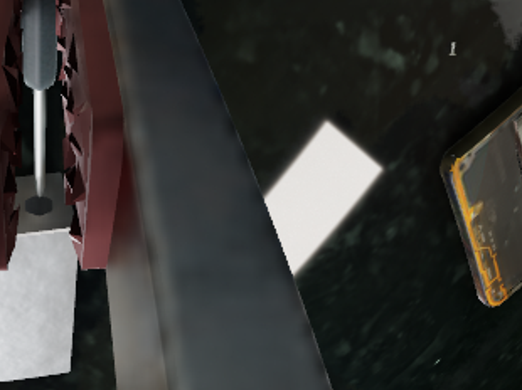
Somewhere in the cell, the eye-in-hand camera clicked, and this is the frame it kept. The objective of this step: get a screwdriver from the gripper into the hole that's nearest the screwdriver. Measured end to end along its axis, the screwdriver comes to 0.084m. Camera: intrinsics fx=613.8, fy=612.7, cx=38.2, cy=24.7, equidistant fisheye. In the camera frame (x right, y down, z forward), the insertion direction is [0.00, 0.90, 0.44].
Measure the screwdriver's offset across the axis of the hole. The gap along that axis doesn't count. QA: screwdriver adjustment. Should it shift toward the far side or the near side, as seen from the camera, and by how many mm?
Near side, 1.7 mm

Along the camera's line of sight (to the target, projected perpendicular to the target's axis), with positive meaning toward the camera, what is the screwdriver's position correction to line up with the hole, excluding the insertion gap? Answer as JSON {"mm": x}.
{"mm": 1.7}

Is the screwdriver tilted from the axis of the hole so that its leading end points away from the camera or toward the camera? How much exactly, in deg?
Away, 18°

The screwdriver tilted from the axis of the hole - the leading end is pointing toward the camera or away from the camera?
Away
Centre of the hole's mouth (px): [38, 205]
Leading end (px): [40, 195]
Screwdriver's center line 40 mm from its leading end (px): [38, 43]
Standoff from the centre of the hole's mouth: 1.0 mm
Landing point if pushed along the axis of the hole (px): [40, 199]
